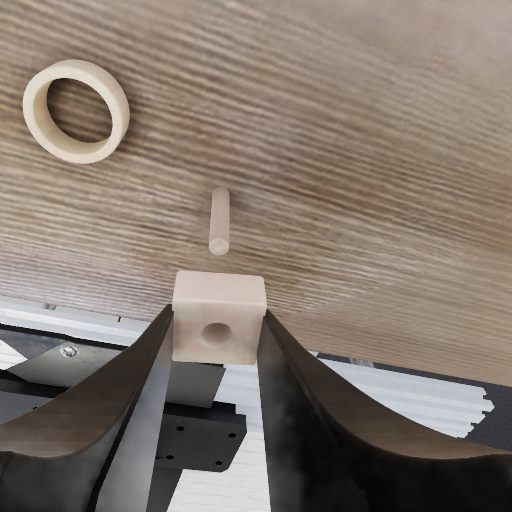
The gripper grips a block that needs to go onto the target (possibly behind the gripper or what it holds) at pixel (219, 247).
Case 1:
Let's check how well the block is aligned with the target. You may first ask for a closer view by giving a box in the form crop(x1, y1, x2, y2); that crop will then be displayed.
crop(180, 220, 320, 360)
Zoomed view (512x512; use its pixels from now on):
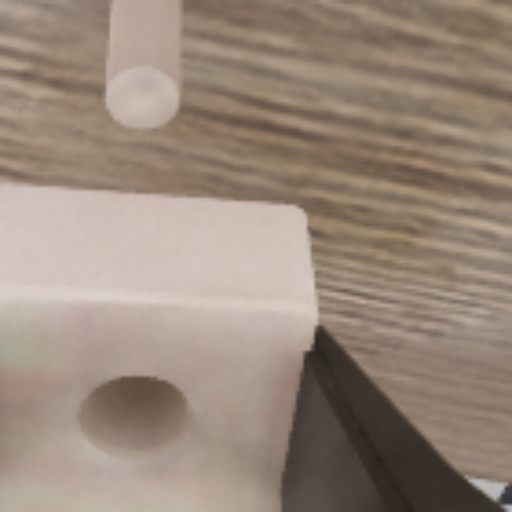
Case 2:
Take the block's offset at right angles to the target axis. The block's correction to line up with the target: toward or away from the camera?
Toward
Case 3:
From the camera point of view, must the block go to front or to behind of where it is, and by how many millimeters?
To front, 3.8 mm
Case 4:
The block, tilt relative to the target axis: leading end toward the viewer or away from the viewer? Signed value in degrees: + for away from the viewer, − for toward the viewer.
+1
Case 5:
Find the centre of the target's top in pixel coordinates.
(142, 100)
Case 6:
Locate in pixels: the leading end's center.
(138, 309)
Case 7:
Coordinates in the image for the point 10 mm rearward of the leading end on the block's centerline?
(136, 379)
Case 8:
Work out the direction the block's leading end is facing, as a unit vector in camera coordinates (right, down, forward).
[-0.06, -0.56, 0.83]
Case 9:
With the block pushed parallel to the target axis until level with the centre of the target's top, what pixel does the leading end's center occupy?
(144, 127)
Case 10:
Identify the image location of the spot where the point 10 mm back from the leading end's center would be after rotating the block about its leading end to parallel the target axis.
(135, 380)
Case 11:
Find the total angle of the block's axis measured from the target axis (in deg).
1
